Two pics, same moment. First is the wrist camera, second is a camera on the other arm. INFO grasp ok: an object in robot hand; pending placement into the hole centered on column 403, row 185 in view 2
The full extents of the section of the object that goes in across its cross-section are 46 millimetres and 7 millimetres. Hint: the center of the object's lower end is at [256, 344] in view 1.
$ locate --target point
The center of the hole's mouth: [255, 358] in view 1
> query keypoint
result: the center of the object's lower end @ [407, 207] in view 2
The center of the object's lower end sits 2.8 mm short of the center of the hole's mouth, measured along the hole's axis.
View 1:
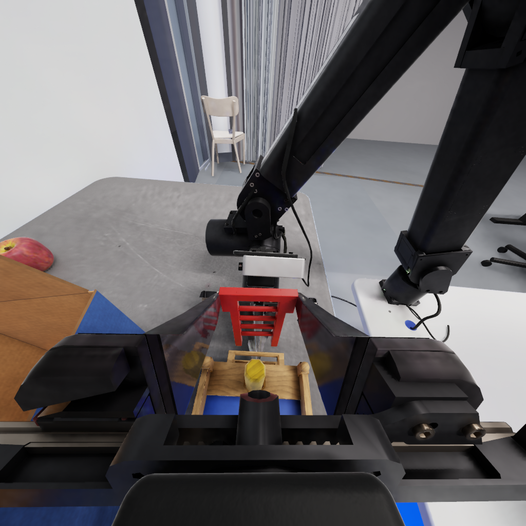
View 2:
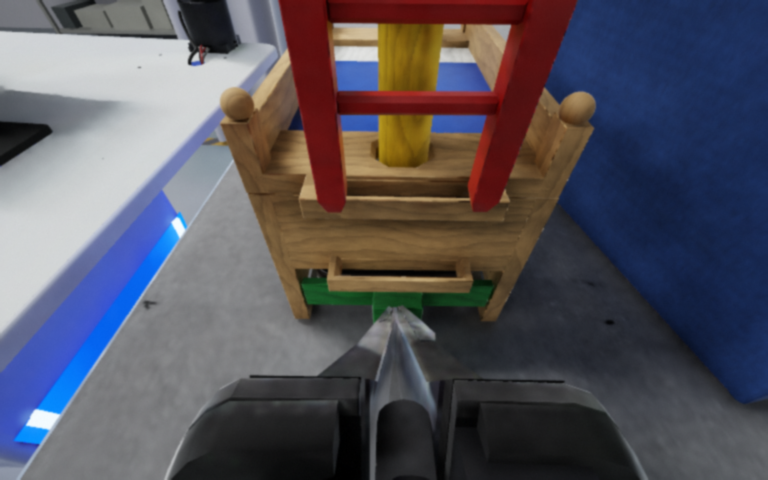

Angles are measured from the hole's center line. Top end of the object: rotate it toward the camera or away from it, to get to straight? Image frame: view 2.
Away

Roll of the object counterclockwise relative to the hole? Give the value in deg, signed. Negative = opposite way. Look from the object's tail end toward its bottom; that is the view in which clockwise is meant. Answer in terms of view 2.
2

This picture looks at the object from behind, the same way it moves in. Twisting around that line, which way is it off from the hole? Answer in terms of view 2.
Counterclockwise.

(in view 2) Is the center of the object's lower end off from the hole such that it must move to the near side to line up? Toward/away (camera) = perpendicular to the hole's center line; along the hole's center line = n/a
No

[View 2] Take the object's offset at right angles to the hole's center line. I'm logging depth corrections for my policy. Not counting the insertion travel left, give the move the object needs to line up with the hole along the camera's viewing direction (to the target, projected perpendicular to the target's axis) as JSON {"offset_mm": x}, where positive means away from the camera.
{"offset_mm": 13.6}

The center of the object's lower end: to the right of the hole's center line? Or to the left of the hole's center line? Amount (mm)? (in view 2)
Right, 1.5 mm

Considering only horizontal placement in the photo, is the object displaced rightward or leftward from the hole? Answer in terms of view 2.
It's displaced rightward.

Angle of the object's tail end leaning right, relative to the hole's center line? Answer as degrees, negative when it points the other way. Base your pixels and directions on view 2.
1
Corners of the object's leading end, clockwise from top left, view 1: [237, 342], [275, 342], [275, 347], [236, 346]
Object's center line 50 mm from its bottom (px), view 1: [257, 323]
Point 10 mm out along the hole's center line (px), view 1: [256, 355]
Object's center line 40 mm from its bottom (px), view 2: [422, 42]
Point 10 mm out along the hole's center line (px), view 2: [405, 157]
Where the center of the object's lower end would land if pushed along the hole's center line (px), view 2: [406, 215]
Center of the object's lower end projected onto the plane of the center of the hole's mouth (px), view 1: [256, 345]

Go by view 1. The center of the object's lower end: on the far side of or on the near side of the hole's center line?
Far side
